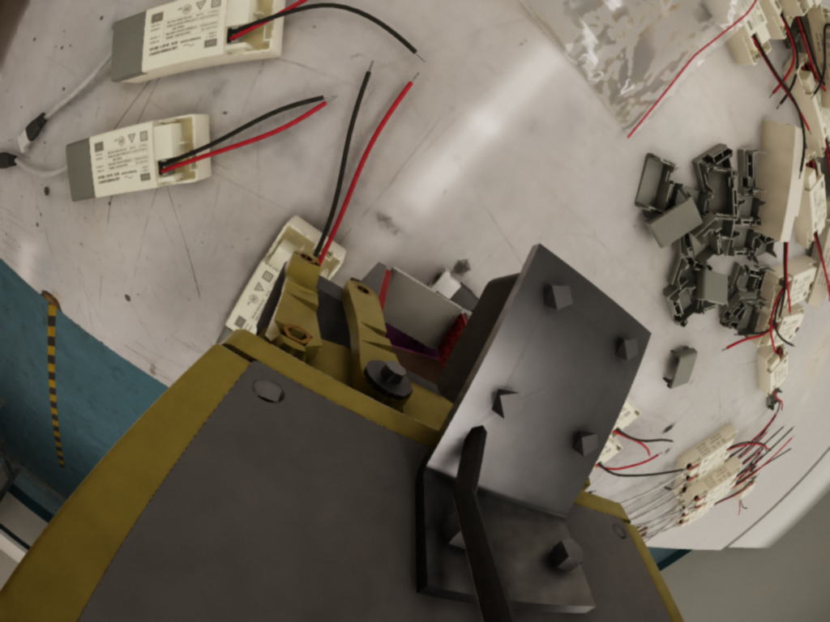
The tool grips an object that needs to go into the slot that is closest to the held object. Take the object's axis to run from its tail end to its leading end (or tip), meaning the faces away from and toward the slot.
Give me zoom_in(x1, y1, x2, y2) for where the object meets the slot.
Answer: zoom_in(300, 260, 450, 410)
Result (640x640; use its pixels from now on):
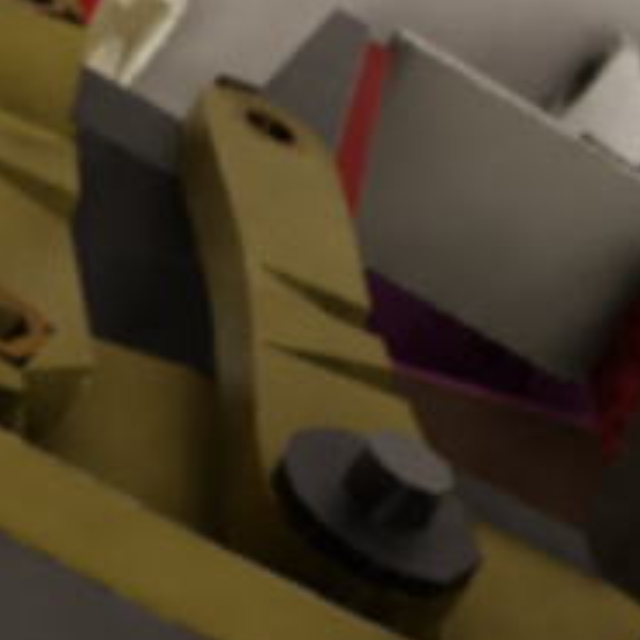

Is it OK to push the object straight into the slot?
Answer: Not yet. Tilt the object's tail end 7.2° left and 12.8° towards the camera, pivoting on its leading end. Twist it 9.8° counterclockwise, as seen from its tail end. Shift the object 2.9 mm away from the camera. Then slide it straight in.

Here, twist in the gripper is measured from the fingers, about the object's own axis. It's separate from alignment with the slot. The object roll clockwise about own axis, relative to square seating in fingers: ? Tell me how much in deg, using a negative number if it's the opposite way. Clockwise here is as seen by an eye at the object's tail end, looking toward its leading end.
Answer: 3.1

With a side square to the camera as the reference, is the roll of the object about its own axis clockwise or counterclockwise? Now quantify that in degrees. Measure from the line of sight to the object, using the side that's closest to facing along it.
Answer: Counterclockwise, 7.5°

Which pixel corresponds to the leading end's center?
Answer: (436, 287)

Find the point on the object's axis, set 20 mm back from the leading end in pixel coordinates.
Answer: (524, 146)

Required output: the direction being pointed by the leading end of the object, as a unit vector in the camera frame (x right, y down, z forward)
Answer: [-0.52, 0.83, 0.20]

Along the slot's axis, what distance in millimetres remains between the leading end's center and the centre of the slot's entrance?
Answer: 6.7 mm

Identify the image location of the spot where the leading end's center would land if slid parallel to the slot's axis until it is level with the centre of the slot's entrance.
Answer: (416, 332)

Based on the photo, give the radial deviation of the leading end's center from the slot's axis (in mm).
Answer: 2.9 mm
